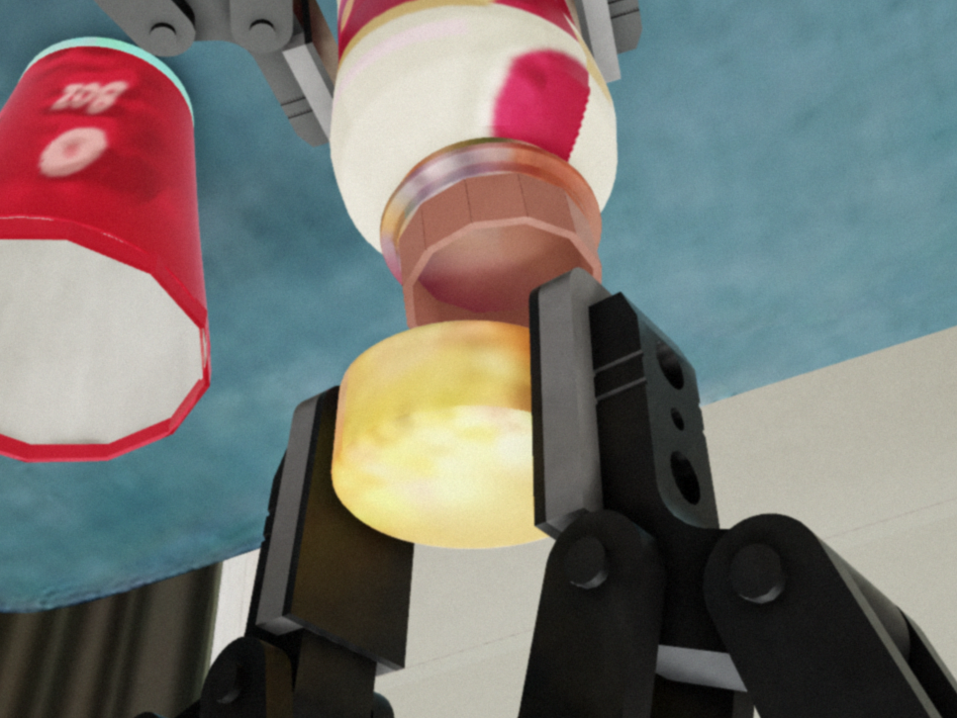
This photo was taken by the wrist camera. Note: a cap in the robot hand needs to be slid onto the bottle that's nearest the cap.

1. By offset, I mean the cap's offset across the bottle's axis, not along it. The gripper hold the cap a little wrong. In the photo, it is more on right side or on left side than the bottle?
Left side
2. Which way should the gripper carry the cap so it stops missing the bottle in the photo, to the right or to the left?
It should carry it to the right.
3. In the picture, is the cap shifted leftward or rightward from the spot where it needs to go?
It's shifted leftward.
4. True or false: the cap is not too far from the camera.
True
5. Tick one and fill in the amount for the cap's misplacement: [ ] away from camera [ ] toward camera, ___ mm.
Toward camera, 1.5 mm
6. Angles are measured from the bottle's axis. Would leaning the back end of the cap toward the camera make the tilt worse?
No
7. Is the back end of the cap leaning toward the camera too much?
No
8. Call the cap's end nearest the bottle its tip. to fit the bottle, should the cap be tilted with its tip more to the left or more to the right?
left
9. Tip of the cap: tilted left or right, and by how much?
Right by 8.4°
